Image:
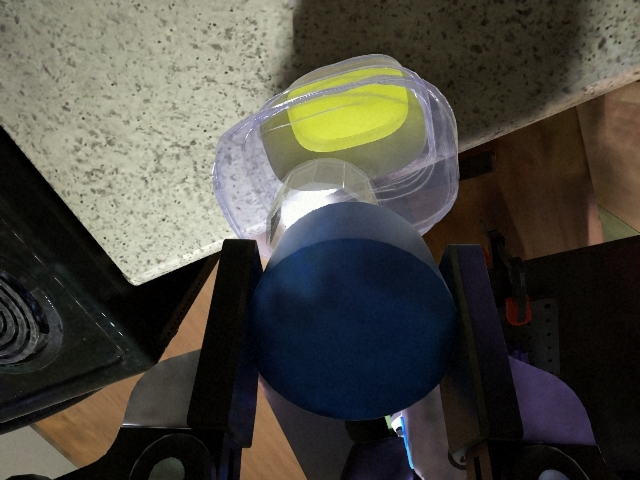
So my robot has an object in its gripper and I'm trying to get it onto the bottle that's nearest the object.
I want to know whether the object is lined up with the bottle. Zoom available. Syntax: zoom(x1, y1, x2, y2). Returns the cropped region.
zoom(190, 140, 530, 480)
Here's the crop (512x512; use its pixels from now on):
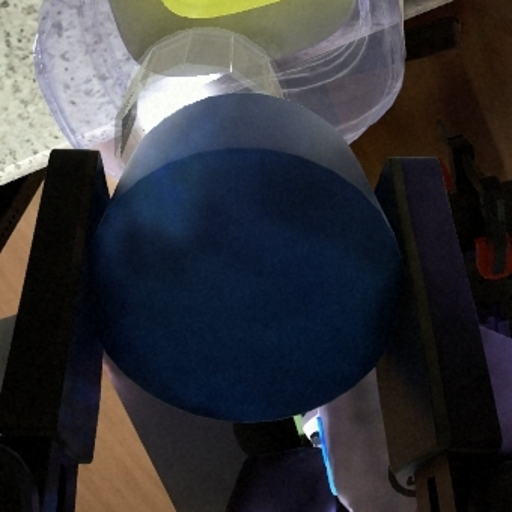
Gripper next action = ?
Swing the object's back end 6 degrees away from the camera, pivoting on its leading end. Move the object 8.5 mm left. Then slide it straight on.
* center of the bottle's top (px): (200, 146)
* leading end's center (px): (241, 209)
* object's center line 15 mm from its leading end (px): (242, 255)
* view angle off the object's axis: 27 degrees
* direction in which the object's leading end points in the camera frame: [0.06, -0.36, 0.93]
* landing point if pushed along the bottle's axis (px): (241, 147)
